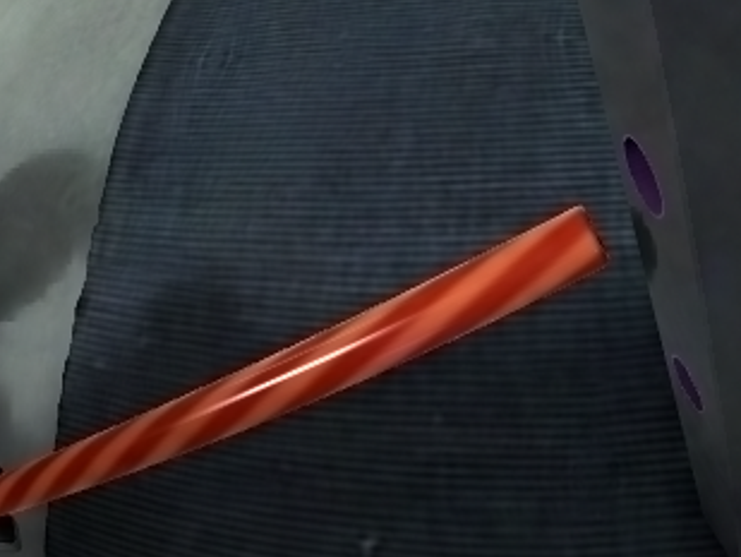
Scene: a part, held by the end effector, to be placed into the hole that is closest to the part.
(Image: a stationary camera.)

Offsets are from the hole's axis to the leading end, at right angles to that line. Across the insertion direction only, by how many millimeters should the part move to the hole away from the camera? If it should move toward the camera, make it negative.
-5.1 mm
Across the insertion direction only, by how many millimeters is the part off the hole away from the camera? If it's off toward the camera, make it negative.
+5.1 mm
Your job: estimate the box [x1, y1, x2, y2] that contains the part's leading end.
[580, 204, 611, 262]
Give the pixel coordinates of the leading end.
(596, 233)
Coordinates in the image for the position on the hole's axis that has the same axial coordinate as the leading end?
(588, 199)
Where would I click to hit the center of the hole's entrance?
(642, 176)
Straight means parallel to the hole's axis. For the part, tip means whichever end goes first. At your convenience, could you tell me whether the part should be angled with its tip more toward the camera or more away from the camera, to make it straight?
Away
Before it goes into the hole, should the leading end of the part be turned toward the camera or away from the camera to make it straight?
away
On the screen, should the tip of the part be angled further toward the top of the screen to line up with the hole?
No
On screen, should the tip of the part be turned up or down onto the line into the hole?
down
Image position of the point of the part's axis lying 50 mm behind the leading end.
(291, 379)
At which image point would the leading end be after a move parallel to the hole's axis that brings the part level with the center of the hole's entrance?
(646, 211)
